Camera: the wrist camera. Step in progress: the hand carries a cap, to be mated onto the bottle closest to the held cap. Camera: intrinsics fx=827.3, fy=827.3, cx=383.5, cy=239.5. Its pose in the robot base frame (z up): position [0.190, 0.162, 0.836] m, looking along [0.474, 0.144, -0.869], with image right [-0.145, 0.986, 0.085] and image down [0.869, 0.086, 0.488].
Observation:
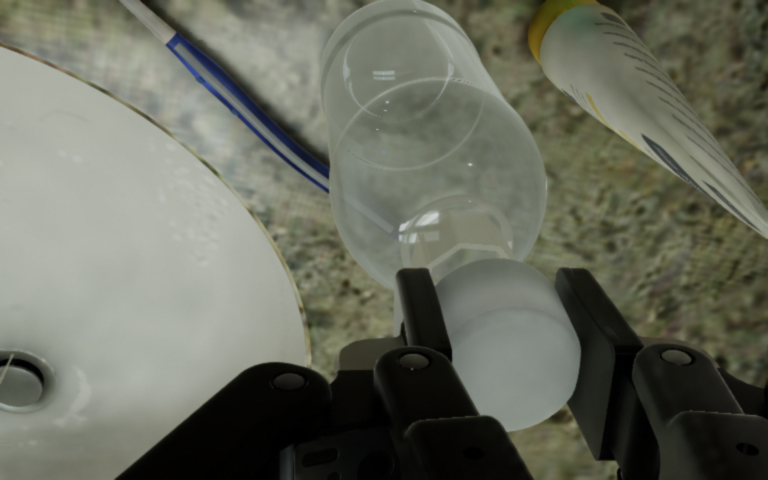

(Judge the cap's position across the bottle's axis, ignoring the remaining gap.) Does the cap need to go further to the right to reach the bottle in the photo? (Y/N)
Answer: N

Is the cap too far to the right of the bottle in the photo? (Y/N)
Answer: Y

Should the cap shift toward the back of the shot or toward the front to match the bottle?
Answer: Toward the back

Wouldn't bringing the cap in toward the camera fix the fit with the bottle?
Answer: No

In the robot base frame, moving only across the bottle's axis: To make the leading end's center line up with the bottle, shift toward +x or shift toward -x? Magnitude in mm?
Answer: +x, 4.8 mm

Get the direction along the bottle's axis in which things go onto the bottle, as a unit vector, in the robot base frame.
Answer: [0.00, 0.00, -1.00]

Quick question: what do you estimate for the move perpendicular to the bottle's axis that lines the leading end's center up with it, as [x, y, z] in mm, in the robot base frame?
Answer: [4.8, 0.5, 0.0]

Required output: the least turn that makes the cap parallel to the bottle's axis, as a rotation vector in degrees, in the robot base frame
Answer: [-2, 4, 0]

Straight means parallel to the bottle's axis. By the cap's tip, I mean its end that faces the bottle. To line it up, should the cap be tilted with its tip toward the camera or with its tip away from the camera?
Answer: Tilt it 4° with its tip toward the camera.

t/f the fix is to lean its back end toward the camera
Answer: false
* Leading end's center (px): (490, 320)
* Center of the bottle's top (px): (470, 286)
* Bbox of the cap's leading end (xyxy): [419, 257, 561, 379]
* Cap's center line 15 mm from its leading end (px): (504, 362)
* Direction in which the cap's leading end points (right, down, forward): [-0.06, -0.43, 0.90]
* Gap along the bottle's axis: 20.6 mm
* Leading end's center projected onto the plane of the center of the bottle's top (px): (472, 268)
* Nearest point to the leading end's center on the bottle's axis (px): (487, 340)
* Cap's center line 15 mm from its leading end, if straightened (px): (506, 366)
